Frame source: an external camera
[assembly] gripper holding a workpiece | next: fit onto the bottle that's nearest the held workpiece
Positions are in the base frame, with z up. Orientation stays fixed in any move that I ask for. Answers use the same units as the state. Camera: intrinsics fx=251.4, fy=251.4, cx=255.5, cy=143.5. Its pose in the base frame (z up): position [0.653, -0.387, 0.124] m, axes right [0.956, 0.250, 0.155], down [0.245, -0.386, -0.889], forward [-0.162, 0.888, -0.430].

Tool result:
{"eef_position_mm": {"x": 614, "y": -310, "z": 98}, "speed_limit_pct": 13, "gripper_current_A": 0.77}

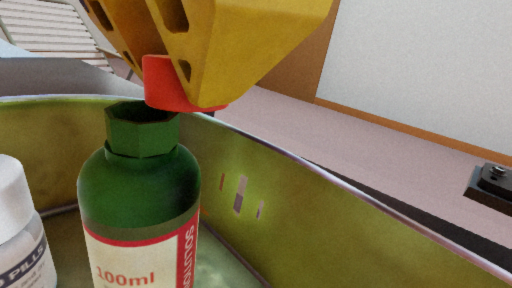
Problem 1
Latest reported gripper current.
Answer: 0.77 A
